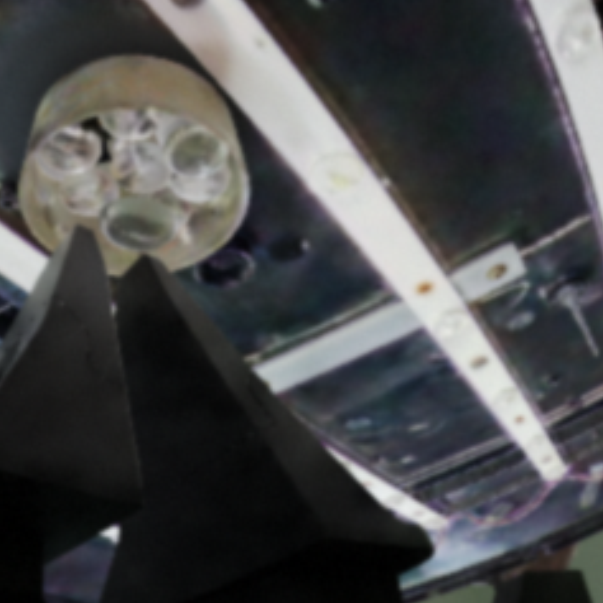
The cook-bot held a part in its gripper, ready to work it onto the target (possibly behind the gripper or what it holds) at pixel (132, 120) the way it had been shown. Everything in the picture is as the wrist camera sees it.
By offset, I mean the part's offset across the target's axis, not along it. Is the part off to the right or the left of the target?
It's off to the right.
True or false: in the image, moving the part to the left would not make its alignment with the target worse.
True
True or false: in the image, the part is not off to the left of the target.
True
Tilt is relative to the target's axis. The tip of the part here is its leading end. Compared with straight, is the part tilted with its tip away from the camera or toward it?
It's tilted with its tip toward the camera.
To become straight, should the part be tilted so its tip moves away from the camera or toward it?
It should be tilted so its tip moves away from the camera.
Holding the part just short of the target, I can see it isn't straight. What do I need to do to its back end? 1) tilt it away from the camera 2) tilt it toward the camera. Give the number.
2
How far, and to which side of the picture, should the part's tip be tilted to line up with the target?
8° to the left
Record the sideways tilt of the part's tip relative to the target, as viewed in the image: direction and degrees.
Right, 8°
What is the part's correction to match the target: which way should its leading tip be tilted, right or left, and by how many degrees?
Left, 8 degrees
